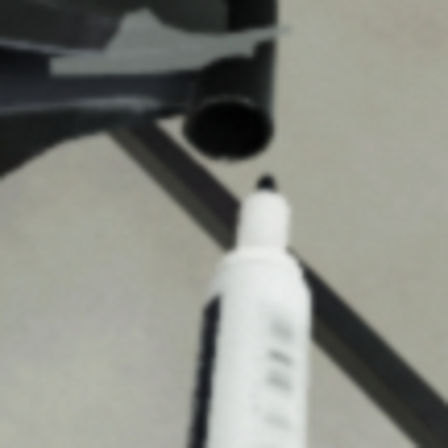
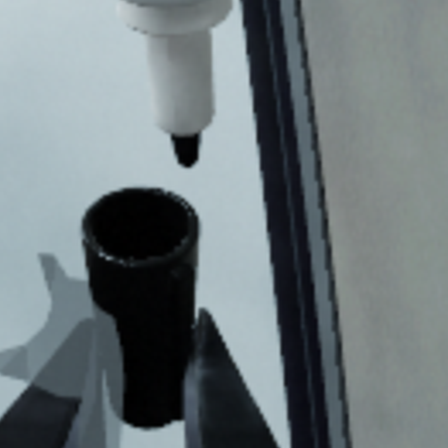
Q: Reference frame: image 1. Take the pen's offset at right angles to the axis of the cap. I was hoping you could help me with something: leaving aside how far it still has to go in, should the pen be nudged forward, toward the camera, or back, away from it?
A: forward
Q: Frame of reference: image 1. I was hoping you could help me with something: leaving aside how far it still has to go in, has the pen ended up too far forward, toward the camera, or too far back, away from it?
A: back
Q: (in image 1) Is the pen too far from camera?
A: Yes
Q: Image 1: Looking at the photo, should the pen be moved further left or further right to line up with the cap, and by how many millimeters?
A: Further left, 6.8 mm
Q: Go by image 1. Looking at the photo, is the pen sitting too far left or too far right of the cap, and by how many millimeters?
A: Too far right, 6.8 mm
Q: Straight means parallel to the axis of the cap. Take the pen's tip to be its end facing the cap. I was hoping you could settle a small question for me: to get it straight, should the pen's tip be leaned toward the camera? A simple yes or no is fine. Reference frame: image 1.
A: Yes
